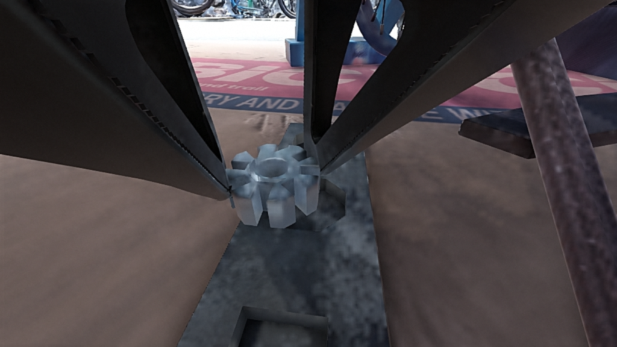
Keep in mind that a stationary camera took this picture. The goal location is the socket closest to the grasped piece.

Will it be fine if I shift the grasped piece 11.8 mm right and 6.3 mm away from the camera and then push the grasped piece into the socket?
Not yet. Tilt the grasped piece's top 3° away from the camera, pivoting on its lower end. Then make that move, and slide it straight in.
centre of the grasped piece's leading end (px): (276, 194)
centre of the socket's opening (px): (307, 200)
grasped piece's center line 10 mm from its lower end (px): (273, 172)
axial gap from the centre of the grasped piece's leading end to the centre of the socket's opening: 9.5 mm
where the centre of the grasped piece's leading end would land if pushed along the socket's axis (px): (278, 213)
